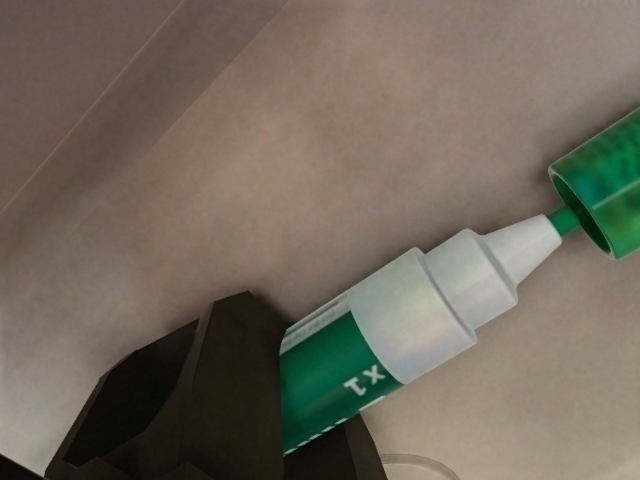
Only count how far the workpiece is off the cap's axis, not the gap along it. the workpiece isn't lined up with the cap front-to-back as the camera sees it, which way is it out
forward, toward the camera
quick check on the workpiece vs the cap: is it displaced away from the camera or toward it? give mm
toward the camera, 2.2 mm
